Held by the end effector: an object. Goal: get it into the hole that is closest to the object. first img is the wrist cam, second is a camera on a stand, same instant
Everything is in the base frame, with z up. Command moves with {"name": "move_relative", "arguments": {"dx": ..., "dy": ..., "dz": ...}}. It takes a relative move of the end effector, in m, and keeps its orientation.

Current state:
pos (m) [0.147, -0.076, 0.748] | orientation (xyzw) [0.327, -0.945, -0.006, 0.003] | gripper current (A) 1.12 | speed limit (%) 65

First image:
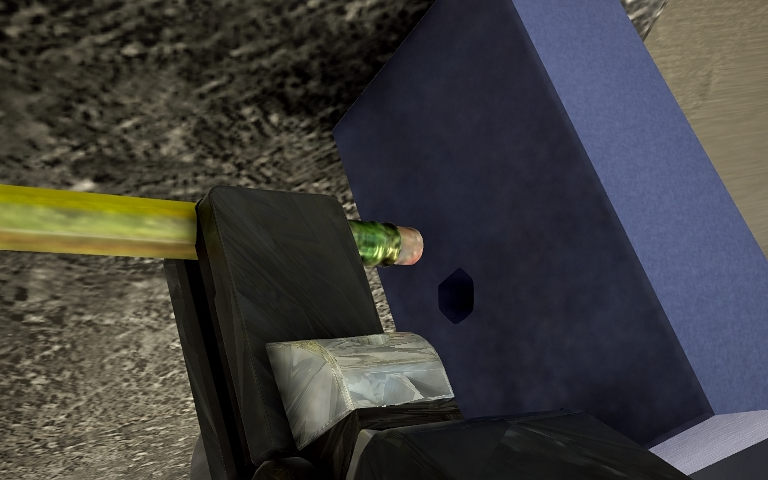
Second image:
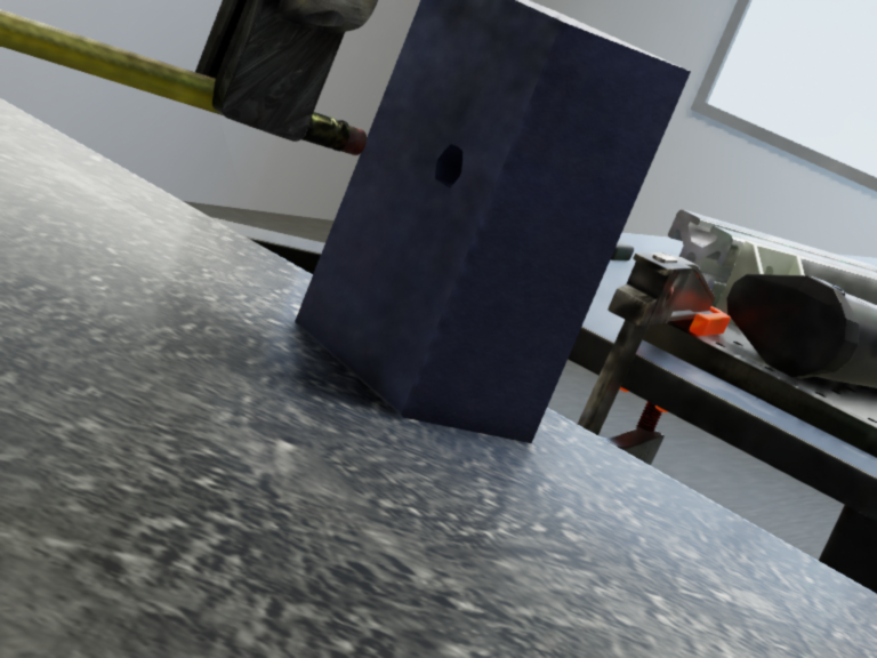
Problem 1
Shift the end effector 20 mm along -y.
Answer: {"name": "move_relative", "arguments": {"dx": 0.000, "dy": -0.020, "dz": 0.000}}
